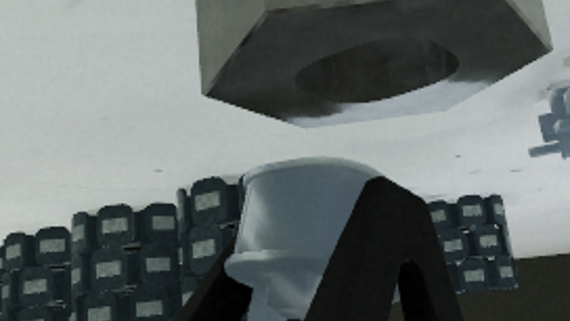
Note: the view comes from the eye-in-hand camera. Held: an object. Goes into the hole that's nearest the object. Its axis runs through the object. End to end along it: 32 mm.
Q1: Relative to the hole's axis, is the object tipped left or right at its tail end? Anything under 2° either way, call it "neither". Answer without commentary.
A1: Left

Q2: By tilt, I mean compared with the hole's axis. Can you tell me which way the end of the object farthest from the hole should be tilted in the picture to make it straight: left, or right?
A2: Right

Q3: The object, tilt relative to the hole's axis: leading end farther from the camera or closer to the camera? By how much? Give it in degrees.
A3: Farther, 13°

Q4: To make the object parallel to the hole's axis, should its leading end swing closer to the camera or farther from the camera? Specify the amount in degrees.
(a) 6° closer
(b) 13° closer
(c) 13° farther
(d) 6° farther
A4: b

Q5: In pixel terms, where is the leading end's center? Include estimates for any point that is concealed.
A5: (327, 192)

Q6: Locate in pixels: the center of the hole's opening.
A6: (377, 74)

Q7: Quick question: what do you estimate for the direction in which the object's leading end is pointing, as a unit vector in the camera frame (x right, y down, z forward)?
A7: [0.12, -0.87, 0.47]

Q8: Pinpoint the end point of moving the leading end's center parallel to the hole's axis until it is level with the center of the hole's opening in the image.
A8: (314, 80)
